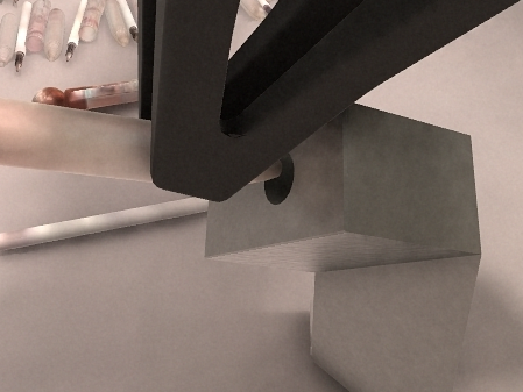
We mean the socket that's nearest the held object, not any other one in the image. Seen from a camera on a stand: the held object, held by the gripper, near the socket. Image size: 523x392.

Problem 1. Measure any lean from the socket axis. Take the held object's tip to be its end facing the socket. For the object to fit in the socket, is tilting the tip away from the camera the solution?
Yes
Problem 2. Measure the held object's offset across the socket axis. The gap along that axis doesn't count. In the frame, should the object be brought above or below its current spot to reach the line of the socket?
Below
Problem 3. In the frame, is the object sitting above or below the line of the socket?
Above
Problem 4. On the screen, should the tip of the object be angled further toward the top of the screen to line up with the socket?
No
